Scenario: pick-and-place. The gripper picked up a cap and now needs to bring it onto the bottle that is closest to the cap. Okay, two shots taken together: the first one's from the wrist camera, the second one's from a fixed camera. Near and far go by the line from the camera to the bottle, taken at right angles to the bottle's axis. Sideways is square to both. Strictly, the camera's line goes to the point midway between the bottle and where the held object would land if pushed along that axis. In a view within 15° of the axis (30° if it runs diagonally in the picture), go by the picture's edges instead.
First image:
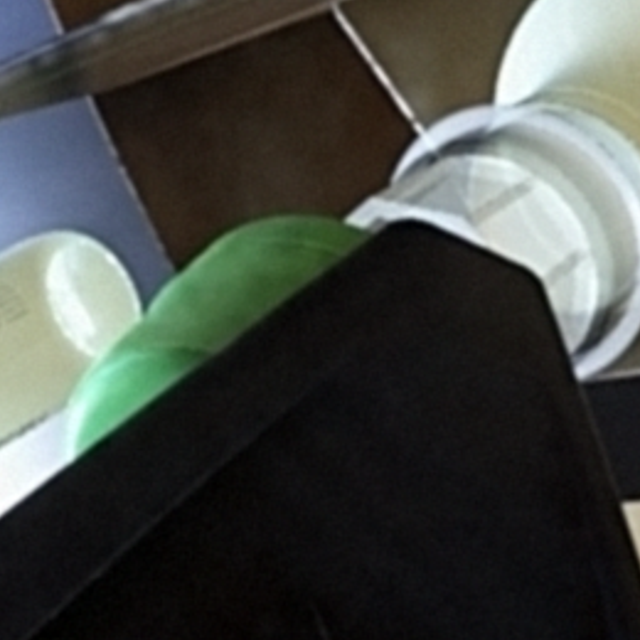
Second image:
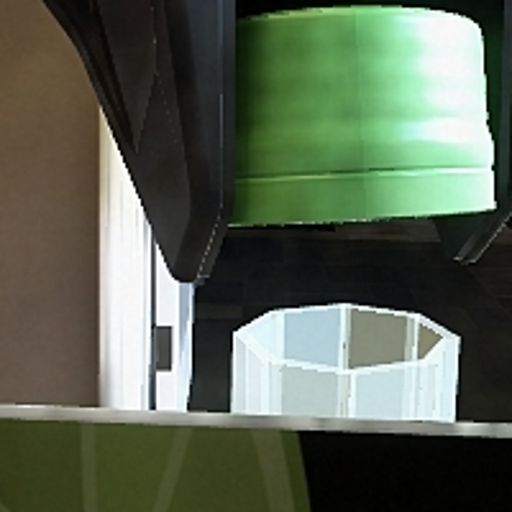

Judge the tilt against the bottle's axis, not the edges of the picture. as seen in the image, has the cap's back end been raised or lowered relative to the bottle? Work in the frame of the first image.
it's been lowered.
